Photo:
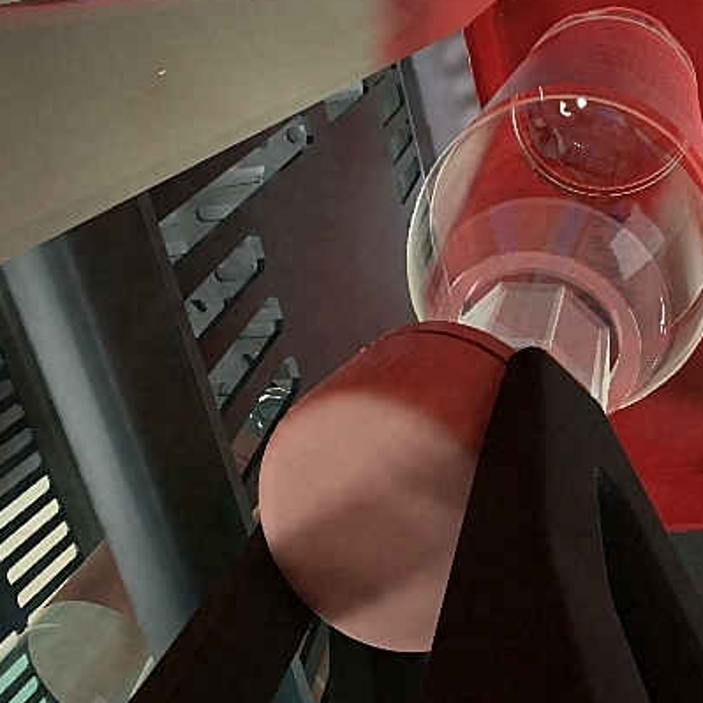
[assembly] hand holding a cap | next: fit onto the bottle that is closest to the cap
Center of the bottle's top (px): (516, 413)
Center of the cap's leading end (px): (447, 439)
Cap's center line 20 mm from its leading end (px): (378, 524)
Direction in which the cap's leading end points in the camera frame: [0.34, -0.17, 0.92]
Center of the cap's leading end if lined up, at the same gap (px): (499, 470)
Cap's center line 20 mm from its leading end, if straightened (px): (401, 555)
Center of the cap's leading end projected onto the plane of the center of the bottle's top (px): (469, 385)
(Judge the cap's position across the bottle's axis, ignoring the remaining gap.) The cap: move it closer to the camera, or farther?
Farther
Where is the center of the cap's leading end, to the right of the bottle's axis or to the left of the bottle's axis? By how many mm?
Left, 7.1 mm
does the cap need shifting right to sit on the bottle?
yes
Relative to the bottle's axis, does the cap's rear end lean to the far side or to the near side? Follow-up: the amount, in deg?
Near side, 6.7 degrees
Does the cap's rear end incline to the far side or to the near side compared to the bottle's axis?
Near side
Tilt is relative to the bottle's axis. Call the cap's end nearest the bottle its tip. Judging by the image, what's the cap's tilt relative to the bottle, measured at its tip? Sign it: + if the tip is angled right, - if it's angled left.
9.0°
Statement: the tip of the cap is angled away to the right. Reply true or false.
true
